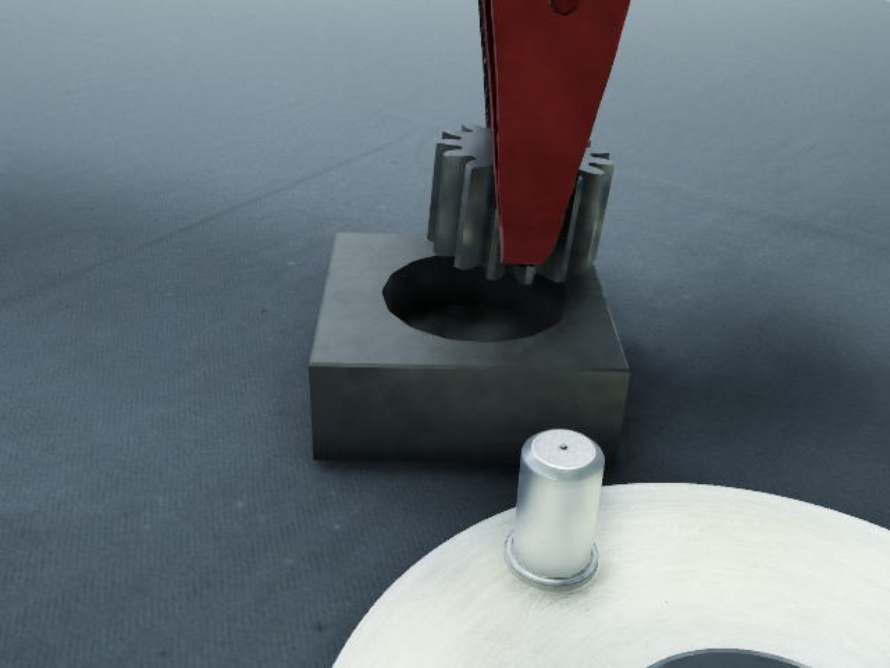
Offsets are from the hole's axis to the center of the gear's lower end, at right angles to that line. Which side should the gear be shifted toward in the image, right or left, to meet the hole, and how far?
Left, 7.7 mm
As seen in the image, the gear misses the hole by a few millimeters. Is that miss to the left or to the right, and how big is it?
To the right, 7.7 mm
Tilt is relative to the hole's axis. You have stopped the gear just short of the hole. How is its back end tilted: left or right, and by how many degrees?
Right, 4°
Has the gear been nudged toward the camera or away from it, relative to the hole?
Away from it
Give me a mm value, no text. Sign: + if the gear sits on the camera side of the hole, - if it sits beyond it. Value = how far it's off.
-15.6
